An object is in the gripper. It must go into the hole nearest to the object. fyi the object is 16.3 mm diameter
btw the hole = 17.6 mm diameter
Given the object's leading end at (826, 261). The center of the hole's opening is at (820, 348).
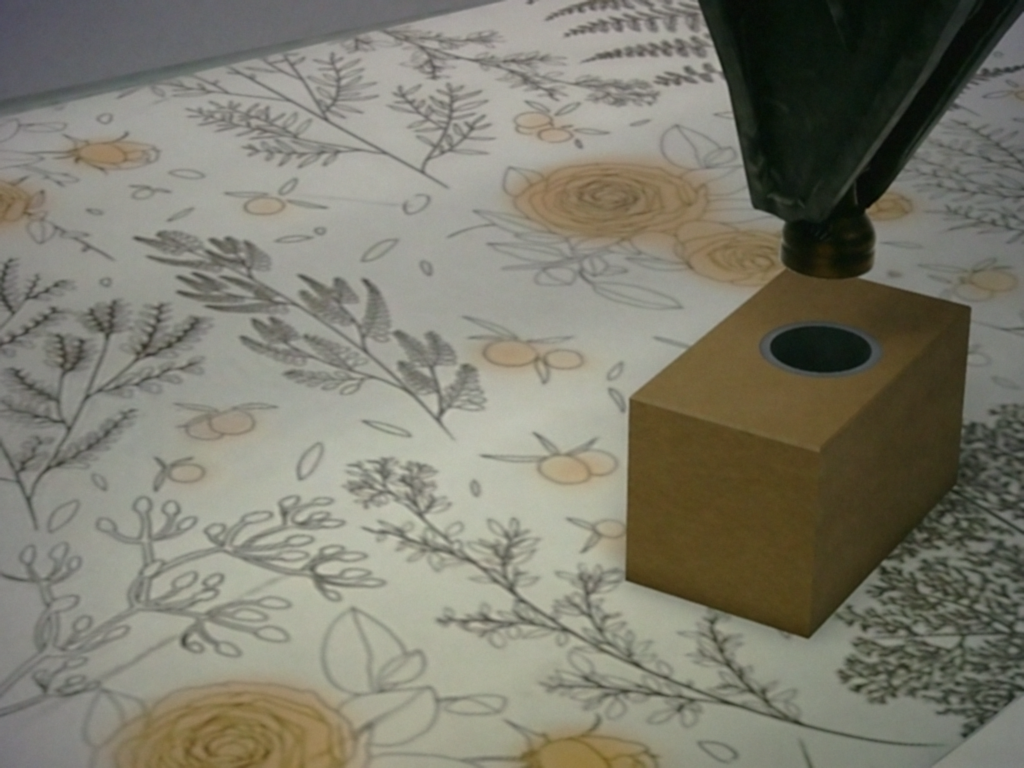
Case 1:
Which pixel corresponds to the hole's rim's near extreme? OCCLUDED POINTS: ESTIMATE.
(819, 372)

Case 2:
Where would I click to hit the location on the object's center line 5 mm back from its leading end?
(829, 234)

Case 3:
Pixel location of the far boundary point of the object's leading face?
(827, 244)

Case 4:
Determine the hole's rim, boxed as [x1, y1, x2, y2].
[770, 325, 871, 372]

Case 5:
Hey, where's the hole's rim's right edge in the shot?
(872, 351)

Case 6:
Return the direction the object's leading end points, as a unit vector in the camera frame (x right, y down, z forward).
[-0.03, 0.90, 0.42]

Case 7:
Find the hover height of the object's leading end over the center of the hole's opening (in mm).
17

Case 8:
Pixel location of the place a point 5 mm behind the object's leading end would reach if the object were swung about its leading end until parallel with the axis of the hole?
(828, 235)

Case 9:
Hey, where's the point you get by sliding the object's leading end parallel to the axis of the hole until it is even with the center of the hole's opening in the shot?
(821, 348)

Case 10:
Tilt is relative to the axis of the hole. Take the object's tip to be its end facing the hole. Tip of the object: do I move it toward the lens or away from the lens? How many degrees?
Away from the lens, 3°

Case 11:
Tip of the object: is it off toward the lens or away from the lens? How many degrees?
Toward the lens, 3°

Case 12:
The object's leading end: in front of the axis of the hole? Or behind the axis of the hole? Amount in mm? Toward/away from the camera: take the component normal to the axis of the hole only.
0 mm

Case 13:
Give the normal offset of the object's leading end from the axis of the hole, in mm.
0
